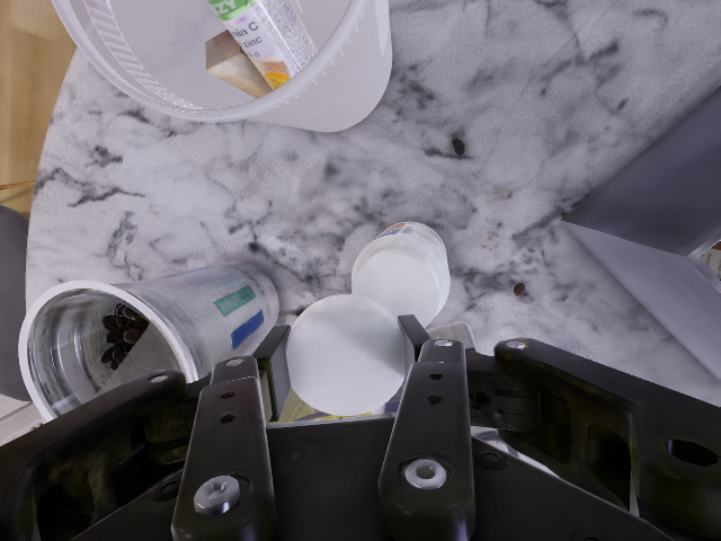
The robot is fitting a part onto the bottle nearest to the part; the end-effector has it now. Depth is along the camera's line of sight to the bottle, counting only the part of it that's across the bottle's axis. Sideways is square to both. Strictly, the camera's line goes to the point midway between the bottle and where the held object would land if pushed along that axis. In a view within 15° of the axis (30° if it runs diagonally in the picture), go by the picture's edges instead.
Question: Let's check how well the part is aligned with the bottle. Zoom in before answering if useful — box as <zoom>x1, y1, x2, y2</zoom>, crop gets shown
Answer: <zoom>260, 210, 490, 440</zoom>
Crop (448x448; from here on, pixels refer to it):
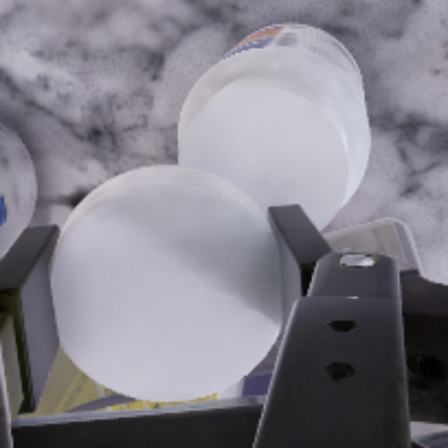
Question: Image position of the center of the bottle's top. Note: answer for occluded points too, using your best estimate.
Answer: (261, 170)
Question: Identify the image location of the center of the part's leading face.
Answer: (168, 272)
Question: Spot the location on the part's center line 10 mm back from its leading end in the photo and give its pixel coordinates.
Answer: (167, 296)
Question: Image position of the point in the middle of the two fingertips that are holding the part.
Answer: (167, 257)
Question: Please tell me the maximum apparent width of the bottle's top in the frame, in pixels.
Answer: 172 px
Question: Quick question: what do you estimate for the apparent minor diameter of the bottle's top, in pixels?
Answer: 159 px
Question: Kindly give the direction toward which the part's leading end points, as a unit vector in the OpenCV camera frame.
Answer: [-0.02, -0.25, 0.97]
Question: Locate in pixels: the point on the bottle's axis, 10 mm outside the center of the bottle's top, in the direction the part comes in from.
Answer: (256, 184)
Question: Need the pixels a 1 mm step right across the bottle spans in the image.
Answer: 4.2
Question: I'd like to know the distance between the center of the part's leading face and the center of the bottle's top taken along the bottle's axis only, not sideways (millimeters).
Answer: 29.4 mm
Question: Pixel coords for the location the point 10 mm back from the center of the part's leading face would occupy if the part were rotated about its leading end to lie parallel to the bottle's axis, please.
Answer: (155, 295)
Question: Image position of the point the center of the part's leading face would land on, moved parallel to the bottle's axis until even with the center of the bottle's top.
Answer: (196, 219)
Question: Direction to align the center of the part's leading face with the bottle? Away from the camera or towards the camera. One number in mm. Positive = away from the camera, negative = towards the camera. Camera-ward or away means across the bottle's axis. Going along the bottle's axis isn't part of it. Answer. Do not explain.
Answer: -18.5
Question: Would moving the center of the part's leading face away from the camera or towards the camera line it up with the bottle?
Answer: towards
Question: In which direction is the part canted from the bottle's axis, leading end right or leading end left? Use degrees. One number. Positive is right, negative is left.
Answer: -12.3
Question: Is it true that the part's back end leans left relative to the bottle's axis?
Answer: no
